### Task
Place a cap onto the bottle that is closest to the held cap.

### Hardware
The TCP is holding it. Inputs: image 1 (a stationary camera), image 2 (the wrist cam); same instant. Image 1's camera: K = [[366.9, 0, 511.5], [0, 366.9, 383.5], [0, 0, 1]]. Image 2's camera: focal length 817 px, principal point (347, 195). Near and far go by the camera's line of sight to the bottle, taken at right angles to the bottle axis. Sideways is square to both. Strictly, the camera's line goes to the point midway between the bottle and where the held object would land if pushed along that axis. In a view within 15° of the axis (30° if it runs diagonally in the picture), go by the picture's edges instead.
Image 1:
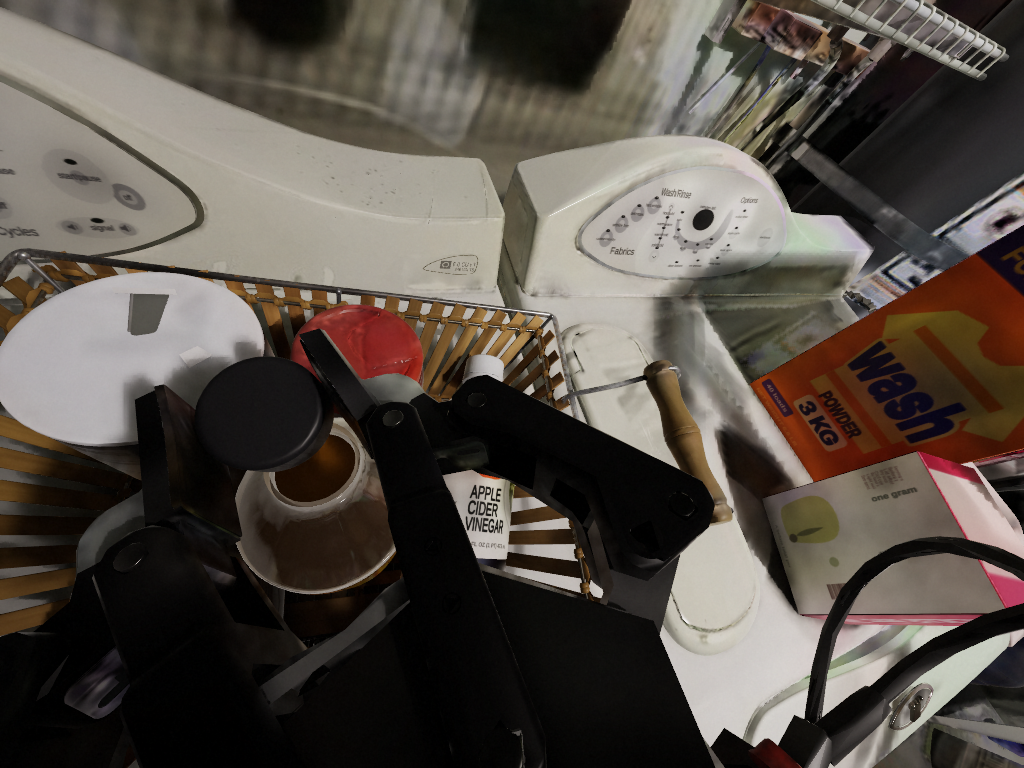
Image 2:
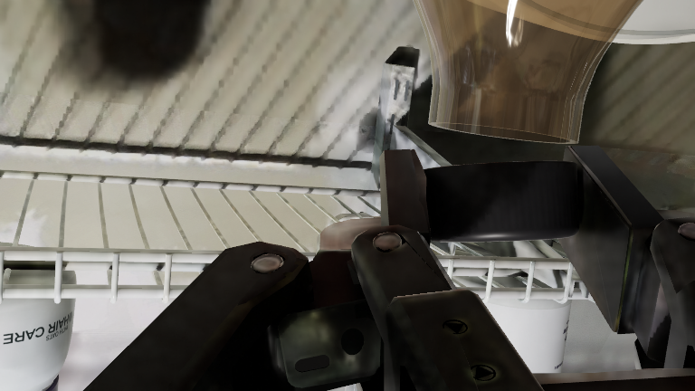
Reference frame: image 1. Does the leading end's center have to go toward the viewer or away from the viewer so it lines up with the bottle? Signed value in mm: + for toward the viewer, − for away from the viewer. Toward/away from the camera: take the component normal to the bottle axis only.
+14
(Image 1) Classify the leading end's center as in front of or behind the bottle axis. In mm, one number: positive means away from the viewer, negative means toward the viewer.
+14
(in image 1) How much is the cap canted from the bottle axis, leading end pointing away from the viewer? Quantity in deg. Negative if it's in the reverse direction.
+12
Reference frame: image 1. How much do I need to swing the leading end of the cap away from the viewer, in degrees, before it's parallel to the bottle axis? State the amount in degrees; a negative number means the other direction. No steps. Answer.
-12
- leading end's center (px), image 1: (278, 418)
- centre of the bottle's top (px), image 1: (313, 461)
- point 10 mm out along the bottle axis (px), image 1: (308, 450)
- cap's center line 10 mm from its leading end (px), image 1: (266, 411)
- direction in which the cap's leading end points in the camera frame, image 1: [-0.29, 0.25, 0.92]
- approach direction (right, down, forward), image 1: [-0.30, 0.48, 0.82]
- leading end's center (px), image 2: (497, 166)
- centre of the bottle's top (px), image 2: (502, 132)
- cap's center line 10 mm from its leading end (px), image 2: (499, 218)
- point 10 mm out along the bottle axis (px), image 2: (494, 188)
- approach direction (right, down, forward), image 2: [0.12, -0.98, -0.17]
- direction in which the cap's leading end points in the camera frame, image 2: [-0.04, -1.00, 0.03]
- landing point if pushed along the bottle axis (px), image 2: (502, 127)
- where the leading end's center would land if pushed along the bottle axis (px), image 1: (283, 428)
